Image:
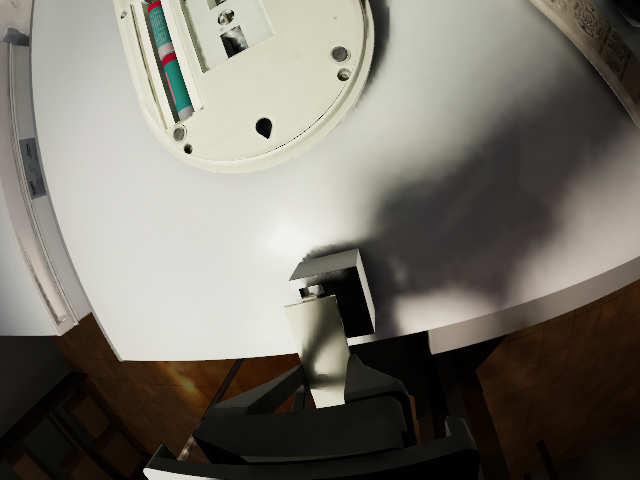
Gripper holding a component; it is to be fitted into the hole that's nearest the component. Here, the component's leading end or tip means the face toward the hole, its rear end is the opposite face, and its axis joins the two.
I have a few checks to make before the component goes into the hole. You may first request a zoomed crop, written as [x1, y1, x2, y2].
[270, 240, 370, 340]
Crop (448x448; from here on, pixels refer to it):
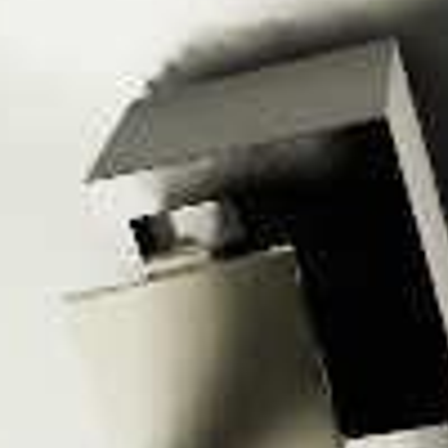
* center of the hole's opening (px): (189, 240)
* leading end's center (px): (189, 257)
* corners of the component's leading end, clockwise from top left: (151, 252), (221, 236), (228, 261), (158, 277)
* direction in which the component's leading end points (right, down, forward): [0.10, -0.09, 0.99]
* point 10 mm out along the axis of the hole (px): (175, 276)
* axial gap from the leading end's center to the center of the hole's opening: 7.4 mm
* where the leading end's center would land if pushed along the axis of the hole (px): (199, 230)
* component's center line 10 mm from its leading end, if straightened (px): (175, 295)
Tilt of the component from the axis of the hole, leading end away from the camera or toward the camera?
away
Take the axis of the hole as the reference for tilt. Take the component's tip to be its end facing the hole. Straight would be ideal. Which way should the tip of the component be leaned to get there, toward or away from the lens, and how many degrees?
Toward the lens, 13°
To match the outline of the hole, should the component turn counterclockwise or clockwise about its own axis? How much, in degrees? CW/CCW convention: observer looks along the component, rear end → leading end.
counterclockwise, 1 degree
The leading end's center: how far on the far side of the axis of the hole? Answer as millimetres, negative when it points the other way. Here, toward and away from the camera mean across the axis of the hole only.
-2.0
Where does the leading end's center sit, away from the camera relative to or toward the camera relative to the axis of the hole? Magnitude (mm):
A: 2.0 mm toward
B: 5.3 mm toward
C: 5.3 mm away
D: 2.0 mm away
A
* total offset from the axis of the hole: 2.1 mm
